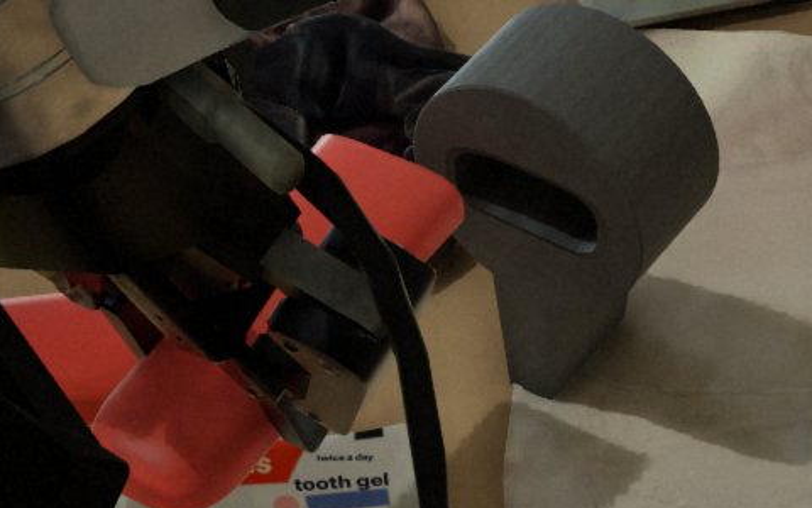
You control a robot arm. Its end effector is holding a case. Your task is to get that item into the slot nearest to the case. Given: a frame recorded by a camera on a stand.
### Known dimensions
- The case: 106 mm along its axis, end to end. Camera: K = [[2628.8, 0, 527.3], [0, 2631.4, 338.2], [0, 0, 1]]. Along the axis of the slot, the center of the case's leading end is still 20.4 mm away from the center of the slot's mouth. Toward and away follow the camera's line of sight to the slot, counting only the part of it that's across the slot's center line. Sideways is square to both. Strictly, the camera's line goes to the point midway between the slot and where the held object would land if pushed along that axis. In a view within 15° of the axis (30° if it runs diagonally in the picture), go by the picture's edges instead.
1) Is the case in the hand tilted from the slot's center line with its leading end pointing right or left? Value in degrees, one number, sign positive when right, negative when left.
-4
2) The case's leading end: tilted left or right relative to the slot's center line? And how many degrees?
left, 4°
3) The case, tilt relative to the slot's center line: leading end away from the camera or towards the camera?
towards
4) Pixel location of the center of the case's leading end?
[392, 176]
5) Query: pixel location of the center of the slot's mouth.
[524, 200]
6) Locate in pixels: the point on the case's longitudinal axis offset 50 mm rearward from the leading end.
[275, 316]
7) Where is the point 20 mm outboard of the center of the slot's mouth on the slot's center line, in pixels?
[479, 248]
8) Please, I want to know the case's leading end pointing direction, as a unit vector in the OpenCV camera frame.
[0.53, -0.69, 0.50]
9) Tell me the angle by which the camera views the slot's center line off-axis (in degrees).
54°
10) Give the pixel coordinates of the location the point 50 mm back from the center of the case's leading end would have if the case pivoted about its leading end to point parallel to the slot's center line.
[268, 300]
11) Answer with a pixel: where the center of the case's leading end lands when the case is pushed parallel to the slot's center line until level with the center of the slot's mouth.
[439, 128]
